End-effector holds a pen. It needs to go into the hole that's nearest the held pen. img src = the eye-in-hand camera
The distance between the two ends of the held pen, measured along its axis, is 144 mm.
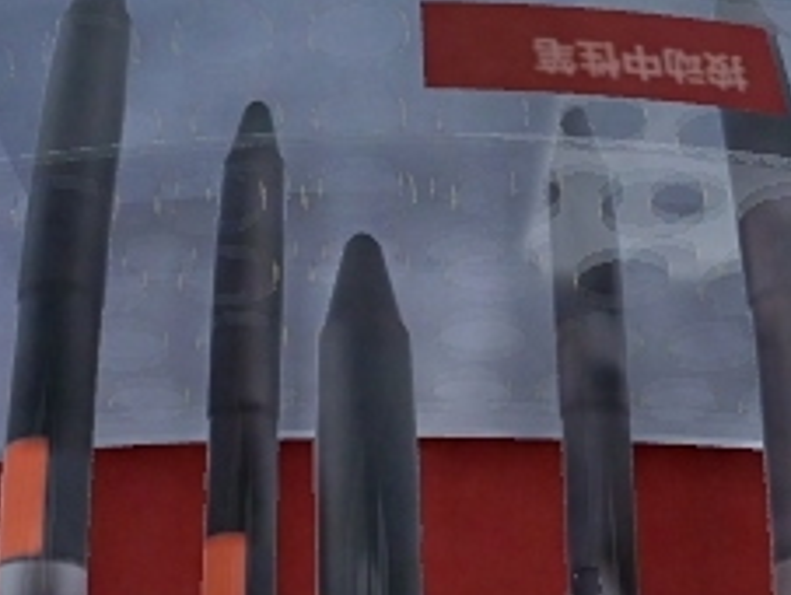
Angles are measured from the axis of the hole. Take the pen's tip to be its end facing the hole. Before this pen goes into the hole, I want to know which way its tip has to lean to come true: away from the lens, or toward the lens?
Away from the lens
